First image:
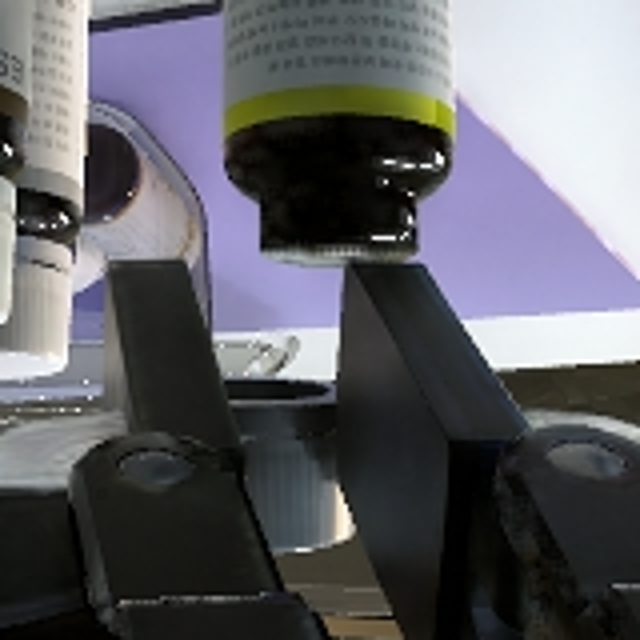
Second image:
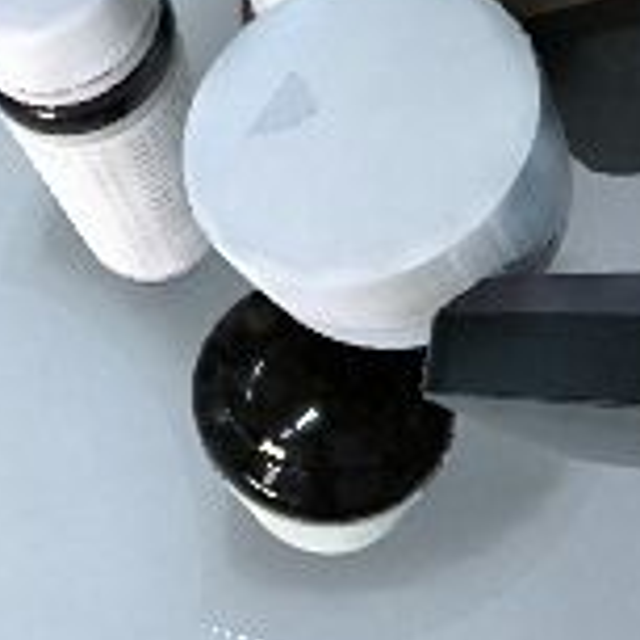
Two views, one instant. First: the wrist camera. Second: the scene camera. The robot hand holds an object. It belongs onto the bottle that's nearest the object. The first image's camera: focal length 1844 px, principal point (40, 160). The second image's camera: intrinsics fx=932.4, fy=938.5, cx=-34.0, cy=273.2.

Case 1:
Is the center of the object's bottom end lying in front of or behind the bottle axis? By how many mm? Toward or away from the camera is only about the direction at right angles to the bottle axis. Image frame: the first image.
In front, 5.6 mm

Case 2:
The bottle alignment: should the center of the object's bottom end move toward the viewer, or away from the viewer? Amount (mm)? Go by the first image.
Away, 5.6 mm

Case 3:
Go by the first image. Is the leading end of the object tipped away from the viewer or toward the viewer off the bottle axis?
Toward

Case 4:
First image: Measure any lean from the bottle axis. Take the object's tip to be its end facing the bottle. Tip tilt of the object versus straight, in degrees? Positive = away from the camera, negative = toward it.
-16°
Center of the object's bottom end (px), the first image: (245, 388)
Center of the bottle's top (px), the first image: (338, 251)
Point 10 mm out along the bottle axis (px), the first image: (339, 349)
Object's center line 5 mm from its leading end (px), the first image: (245, 440)
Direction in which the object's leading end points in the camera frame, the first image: [0.00, -1.00, -0.01]
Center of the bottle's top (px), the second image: (316, 372)
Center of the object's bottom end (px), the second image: (395, 201)
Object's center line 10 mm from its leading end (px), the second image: (357, 145)
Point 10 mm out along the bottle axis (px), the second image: (314, 343)
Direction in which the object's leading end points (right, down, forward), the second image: [0.59, 0.30, 0.75]
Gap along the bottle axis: 14.9 mm
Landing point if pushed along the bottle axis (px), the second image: (384, 268)
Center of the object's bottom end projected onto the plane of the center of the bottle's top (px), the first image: (246, 238)
